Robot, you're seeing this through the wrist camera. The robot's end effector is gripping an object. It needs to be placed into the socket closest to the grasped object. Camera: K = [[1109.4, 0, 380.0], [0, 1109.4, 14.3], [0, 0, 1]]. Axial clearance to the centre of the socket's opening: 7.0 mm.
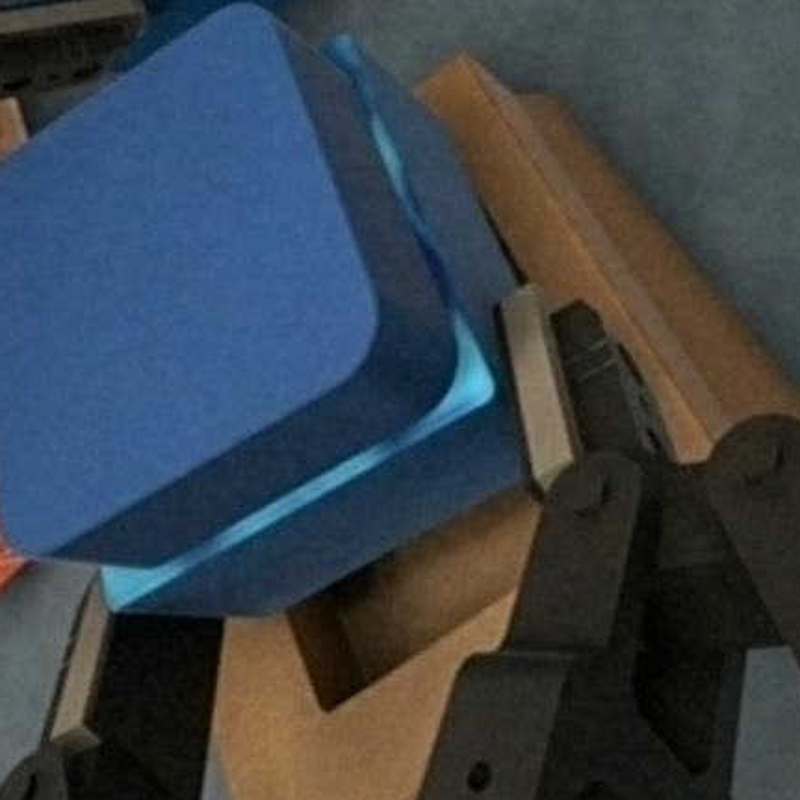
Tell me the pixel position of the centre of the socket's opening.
[394, 417]

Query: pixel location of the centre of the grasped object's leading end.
[356, 351]

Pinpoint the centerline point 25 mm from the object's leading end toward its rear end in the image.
[278, 317]

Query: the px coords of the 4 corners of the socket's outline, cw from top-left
[192, 358], [456, 159], [657, 495], [322, 717]

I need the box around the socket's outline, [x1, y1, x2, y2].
[192, 159, 657, 717]

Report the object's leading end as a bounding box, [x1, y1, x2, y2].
[174, 115, 593, 623]

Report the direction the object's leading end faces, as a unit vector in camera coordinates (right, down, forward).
[0.47, 0.45, 0.76]

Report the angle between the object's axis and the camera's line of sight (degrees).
32 degrees

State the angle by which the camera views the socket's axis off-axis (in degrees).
29 degrees

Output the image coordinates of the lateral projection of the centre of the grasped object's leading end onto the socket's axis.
[375, 413]

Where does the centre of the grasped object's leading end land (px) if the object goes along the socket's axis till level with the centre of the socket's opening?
[375, 357]

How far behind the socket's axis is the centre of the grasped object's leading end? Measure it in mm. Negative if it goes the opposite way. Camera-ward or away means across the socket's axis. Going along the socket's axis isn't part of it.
6.5

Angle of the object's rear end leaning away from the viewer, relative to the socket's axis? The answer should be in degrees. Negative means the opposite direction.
0

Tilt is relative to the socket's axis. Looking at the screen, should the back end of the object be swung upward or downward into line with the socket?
downward

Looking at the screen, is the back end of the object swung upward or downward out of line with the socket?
upward

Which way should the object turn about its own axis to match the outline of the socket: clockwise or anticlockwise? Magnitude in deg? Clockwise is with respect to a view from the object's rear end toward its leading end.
anticlockwise, 5 degrees

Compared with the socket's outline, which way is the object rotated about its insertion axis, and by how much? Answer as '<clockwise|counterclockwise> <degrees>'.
clockwise 5

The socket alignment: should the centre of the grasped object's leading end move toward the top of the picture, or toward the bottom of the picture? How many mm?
down, 9.0 mm

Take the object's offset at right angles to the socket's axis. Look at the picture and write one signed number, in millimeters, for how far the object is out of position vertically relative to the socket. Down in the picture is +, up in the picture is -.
-9.0 mm
